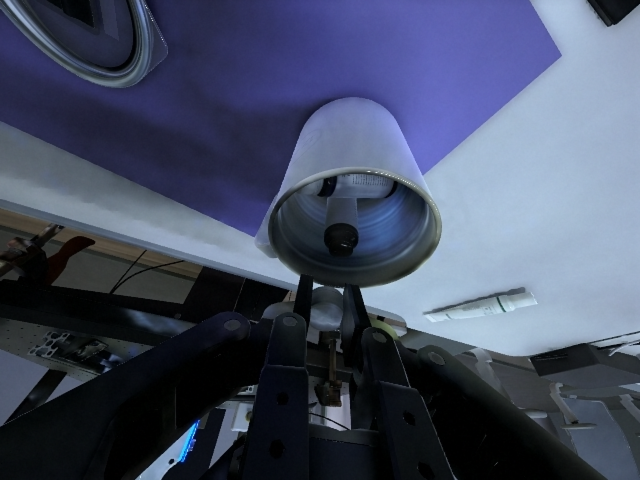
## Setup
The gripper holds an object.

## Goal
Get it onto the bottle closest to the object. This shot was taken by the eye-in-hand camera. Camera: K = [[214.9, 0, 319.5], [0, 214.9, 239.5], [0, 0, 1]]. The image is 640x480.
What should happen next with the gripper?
Tilt the object's tail end 2° left and 21° to the far side, pivoting on its leading end. Move the object 8.2 mm right and 7.7 mm to the near side. Then push it straight on.
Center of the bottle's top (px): x=340, y=250
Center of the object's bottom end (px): x=325, y=300
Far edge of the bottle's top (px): x=340, y=258
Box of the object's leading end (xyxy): [307, 285, 343, 314]
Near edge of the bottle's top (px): x=341, y=242
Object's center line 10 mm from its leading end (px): x=325, y=313
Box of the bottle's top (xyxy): [328, 242, 353, 258]
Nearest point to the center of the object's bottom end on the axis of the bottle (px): x=340, y=294
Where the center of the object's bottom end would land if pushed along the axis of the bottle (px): x=328, y=257
